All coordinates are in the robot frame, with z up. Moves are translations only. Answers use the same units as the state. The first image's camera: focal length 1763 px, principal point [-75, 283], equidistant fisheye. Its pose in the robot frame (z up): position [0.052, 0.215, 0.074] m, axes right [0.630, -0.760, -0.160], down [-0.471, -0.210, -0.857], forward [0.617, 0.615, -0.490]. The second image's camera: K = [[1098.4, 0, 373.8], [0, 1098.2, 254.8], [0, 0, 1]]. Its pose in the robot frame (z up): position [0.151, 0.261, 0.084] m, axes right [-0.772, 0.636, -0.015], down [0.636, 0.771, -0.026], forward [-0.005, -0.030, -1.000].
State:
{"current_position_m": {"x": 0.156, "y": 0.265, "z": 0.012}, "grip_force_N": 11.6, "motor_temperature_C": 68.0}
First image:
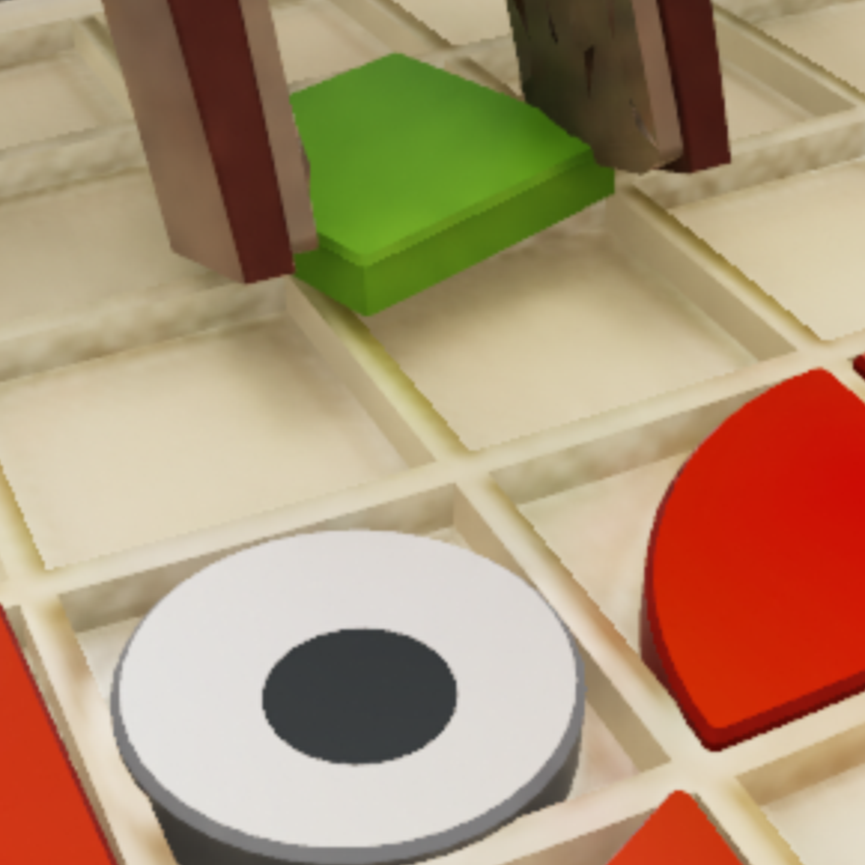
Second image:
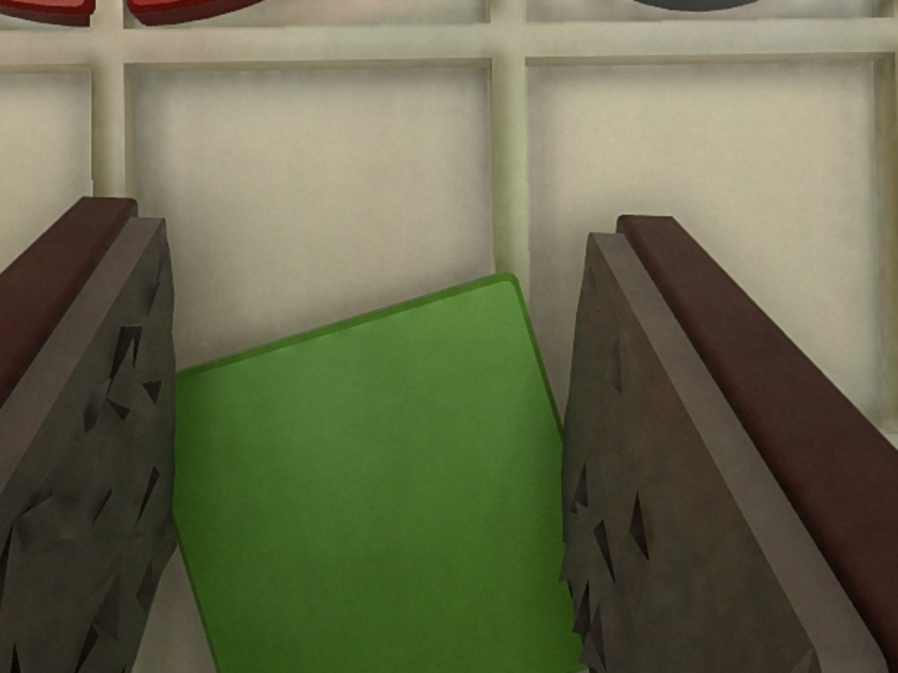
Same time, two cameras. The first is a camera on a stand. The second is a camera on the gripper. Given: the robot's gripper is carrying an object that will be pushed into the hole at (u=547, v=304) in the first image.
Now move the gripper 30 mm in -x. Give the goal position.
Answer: {"x": 0.126, "y": 0.265, "z": 0.012}
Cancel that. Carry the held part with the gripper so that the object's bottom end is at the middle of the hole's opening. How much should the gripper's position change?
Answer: {"x": -0.007, "y": -0.017, "z": -0.002}
